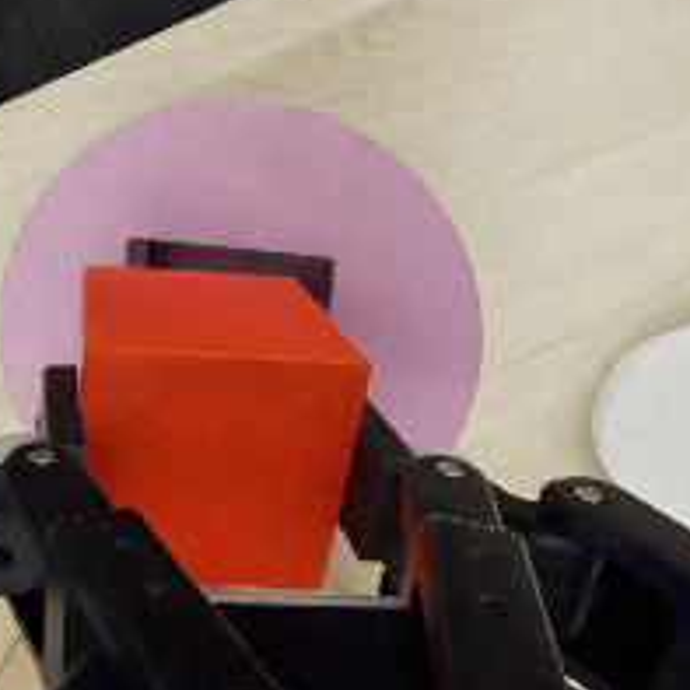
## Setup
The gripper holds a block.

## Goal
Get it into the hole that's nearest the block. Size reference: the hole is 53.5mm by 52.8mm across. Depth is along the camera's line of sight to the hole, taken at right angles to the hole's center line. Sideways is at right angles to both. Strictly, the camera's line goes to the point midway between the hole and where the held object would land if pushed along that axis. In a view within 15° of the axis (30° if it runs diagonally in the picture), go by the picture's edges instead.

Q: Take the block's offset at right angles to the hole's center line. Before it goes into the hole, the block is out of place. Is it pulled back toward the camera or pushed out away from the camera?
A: Pushed out
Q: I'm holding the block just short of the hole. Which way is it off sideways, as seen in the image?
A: Left.
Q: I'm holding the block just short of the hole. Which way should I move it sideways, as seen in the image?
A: Right.
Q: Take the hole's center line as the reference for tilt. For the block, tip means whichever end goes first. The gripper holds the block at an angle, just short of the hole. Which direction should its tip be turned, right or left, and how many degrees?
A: Right, 19 degrees
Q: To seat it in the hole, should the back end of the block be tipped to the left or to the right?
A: left
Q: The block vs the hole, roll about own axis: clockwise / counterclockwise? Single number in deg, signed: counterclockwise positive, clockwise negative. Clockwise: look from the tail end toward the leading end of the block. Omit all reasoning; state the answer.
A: -1
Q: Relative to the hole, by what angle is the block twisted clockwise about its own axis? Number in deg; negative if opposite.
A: 1
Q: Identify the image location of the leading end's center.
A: (177, 366)
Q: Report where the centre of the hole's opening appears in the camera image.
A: (216, 346)
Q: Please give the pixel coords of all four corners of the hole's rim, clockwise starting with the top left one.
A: (126, 236), (338, 258), (307, 457), (111, 422)
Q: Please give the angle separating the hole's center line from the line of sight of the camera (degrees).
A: 16
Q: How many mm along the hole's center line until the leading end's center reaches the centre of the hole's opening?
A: Can't tell exactly from this far: roughly 9 to 31 mm. A closer look would help.
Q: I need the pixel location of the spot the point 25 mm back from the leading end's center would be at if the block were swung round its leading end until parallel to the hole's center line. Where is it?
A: (157, 396)
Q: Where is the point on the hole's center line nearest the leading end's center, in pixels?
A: (208, 360)
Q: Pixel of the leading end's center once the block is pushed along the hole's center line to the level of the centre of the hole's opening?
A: (187, 352)
